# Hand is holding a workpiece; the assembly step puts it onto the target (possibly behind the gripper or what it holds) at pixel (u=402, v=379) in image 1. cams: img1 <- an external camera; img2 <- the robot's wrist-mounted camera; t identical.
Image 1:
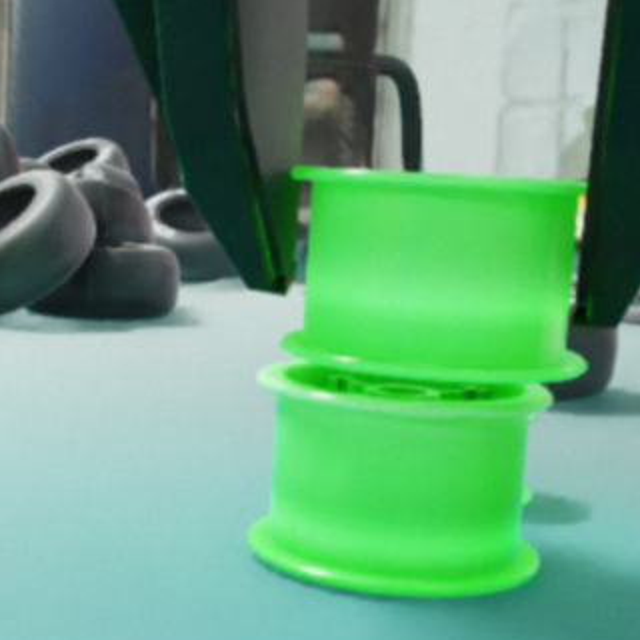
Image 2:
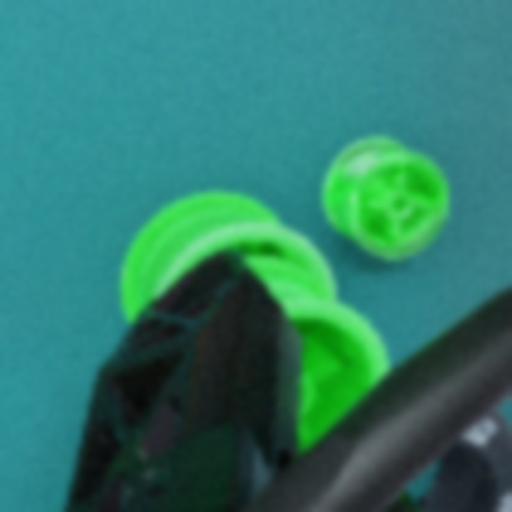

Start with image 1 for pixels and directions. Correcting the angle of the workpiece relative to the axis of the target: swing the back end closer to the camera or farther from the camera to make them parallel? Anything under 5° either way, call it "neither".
neither

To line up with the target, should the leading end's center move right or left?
Left

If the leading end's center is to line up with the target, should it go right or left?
Left

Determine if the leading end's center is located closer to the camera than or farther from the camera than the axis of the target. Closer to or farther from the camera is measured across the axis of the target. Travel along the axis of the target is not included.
Closer

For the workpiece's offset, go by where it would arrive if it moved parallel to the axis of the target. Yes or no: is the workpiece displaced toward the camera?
Yes
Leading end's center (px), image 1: [430, 358]
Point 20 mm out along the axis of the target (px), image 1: [414, 206]
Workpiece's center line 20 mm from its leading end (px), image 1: [443, 180]
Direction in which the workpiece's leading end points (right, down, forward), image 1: [-0.05, 0.99, 0.13]
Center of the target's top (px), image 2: [246, 318]
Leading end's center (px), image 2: [247, 349]
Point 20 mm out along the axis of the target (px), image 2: [290, 362]
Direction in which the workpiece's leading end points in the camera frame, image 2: [-0.32, -0.36, 0.88]
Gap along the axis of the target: 3 mm
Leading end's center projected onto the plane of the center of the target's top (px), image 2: [241, 342]
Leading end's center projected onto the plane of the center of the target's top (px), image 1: [428, 385]

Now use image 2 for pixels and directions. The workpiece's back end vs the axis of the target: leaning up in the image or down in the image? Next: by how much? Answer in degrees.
Down, 1°

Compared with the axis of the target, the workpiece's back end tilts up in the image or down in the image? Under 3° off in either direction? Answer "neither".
neither
